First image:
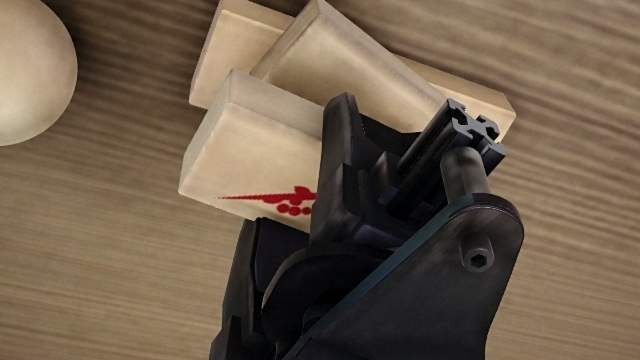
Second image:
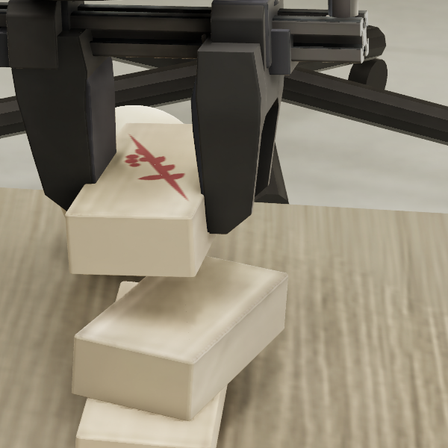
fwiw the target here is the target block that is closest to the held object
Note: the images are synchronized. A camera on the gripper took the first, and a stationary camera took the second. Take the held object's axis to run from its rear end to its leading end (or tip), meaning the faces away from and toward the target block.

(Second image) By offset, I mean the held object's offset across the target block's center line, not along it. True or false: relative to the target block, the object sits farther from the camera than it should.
True

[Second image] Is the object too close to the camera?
No.

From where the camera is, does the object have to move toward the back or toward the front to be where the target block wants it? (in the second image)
front

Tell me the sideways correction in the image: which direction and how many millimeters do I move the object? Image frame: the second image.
Right, 7.0 mm

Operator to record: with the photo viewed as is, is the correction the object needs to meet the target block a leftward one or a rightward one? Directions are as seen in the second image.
Rightward

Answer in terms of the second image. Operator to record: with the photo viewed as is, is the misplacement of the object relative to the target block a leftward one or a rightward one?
Leftward

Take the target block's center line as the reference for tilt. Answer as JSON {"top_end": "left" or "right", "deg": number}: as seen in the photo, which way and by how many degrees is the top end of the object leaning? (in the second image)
{"top_end": "left", "deg": 7}

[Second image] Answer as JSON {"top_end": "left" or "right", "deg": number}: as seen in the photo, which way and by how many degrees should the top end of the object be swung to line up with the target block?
{"top_end": "right", "deg": 7}

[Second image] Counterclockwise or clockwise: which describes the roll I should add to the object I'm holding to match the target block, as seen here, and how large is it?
Clockwise, 11°.
